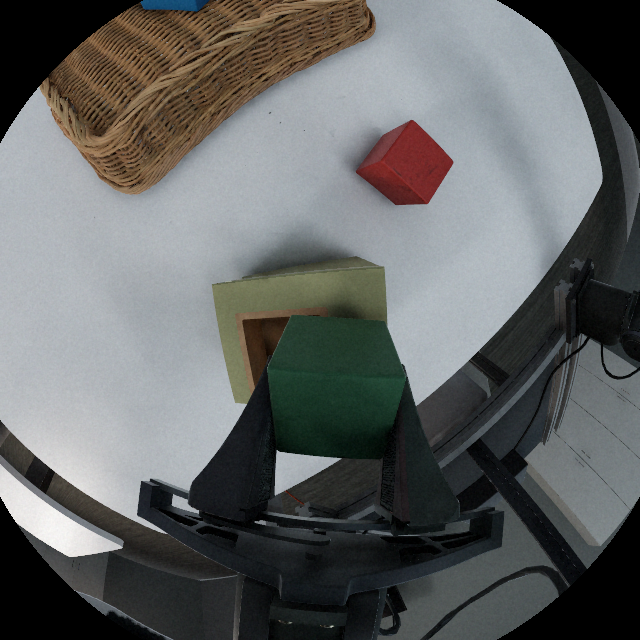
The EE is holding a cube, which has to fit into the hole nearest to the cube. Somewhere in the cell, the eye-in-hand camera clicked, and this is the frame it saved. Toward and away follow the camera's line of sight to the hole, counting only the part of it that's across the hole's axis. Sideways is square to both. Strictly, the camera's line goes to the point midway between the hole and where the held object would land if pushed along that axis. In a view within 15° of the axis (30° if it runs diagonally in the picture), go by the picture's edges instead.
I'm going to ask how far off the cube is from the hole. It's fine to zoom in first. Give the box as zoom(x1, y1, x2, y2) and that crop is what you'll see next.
zoom(190, 180, 480, 470)
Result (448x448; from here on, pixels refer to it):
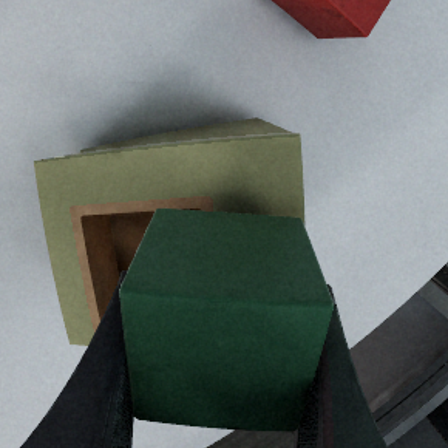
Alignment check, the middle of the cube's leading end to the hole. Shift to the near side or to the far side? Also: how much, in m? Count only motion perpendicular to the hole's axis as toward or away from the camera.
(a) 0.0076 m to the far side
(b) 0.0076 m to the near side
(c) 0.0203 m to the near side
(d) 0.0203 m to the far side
d
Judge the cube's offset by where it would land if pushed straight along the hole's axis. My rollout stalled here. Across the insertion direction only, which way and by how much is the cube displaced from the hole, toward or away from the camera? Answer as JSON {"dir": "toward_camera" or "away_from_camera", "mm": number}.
{"dir": "toward_camera", "mm": 20.3}
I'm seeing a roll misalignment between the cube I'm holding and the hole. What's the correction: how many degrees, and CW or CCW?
9° CCW
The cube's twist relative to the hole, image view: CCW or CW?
CW
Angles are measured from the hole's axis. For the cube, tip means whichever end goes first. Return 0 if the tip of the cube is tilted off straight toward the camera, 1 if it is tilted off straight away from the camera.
0
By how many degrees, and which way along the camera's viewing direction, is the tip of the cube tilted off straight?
7° toward the camera
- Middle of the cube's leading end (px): (225, 274)
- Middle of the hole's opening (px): (146, 272)
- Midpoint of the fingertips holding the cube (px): (224, 291)
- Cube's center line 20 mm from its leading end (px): (222, 307)
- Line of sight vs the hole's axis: 27 degrees
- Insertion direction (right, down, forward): [0.16, -0.23, 0.96]
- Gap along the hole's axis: 0.0110 m
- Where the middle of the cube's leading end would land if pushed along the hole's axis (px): (227, 264)
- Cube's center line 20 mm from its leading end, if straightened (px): (218, 298)
